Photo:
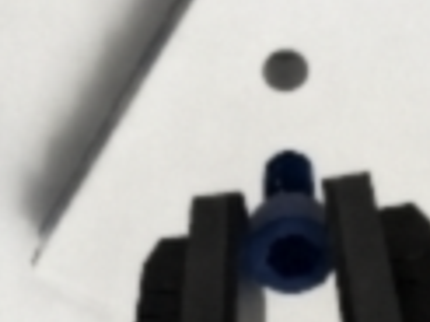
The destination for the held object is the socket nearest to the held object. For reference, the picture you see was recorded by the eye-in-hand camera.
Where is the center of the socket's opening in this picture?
(285, 70)
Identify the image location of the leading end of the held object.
(288, 171)
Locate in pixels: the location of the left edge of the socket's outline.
(262, 72)
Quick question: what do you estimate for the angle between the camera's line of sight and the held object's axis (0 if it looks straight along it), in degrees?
24.9°
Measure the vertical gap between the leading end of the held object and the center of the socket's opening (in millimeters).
32.8 mm
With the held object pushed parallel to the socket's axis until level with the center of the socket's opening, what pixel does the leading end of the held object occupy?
(283, 82)
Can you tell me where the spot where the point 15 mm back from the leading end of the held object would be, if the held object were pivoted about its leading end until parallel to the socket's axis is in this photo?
(291, 224)
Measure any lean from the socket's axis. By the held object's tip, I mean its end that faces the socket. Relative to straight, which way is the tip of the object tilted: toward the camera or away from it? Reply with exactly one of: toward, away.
away
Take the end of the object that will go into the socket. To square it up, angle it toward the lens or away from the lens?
Toward the lens
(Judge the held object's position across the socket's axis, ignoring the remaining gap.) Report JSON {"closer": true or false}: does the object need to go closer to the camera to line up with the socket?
{"closer": true}
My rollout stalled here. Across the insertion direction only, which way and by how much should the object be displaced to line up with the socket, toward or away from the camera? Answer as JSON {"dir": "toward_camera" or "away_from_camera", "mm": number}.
{"dir": "toward_camera", "mm": 2.4}
